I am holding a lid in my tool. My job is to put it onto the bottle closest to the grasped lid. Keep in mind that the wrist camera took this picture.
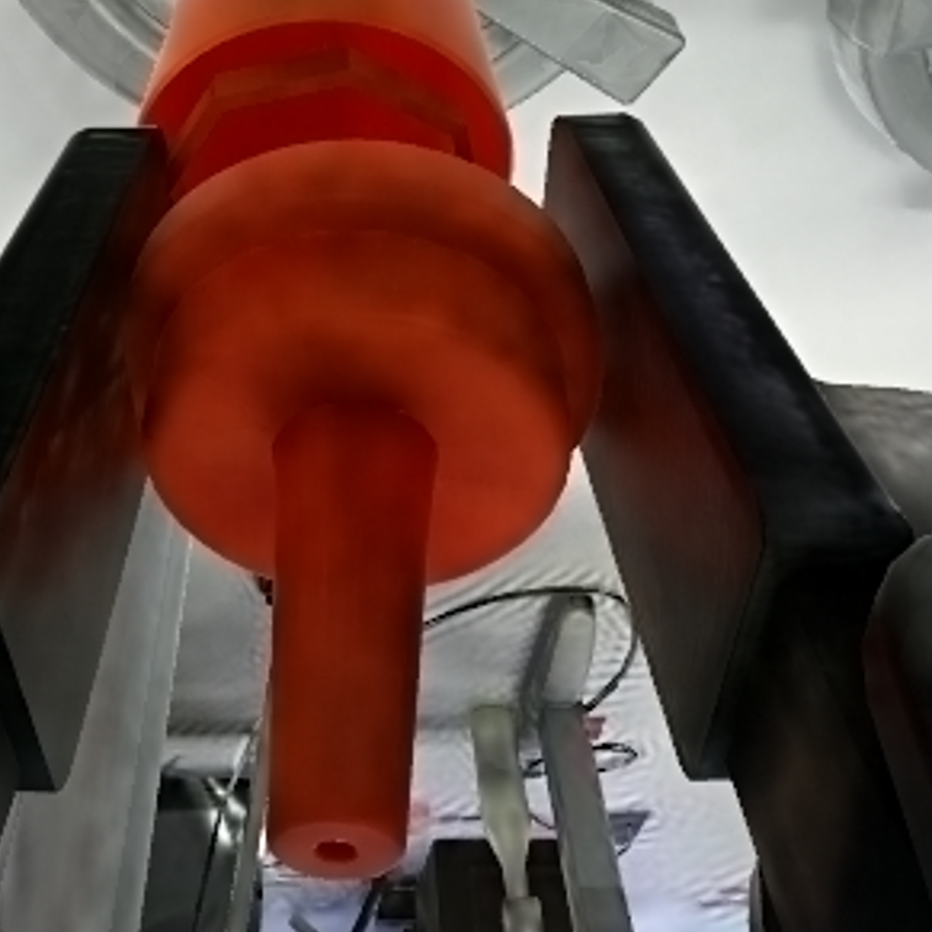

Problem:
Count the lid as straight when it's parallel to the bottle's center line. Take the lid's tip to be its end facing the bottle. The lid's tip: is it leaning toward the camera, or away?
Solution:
away

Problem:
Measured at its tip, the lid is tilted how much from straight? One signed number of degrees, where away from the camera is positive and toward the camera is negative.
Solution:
+7°
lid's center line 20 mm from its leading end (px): (358, 594)
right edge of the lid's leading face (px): (587, 328)

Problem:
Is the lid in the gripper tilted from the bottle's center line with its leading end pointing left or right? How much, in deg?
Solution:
2° right

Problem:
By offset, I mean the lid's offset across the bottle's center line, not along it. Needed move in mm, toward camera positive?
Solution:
1.8 mm

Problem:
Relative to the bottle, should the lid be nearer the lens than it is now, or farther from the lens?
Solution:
Nearer
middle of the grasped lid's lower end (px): (357, 329)
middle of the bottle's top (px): (323, 209)
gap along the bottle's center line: 11.5 mm
